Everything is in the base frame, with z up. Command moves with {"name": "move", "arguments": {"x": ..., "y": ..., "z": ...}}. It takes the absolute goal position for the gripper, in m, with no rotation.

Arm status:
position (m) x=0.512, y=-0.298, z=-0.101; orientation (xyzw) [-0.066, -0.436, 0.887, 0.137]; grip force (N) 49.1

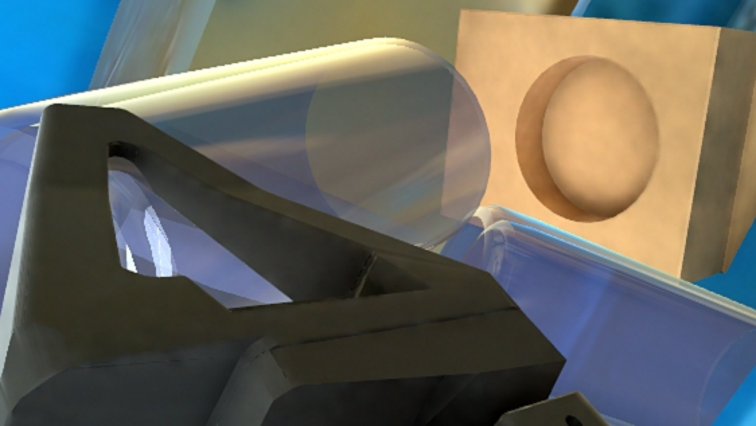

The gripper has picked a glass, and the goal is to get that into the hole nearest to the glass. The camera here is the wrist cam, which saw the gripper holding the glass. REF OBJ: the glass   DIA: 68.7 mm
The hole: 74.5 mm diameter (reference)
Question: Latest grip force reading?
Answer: 49.1 N

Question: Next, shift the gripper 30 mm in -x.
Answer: {"name": "move", "arguments": {"x": 0.482, "y": -0.298, "z": -0.101}}
